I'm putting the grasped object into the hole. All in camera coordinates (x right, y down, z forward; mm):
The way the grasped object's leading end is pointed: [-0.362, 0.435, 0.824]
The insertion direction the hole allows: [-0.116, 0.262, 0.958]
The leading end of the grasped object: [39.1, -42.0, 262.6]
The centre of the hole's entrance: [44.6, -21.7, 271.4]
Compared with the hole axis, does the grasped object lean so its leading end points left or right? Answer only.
left
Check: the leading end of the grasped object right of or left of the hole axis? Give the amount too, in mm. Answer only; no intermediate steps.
left, 7 mm
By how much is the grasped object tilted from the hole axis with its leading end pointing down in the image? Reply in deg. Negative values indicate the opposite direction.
12
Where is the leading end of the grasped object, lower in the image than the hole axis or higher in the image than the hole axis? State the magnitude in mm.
higher, 17 mm
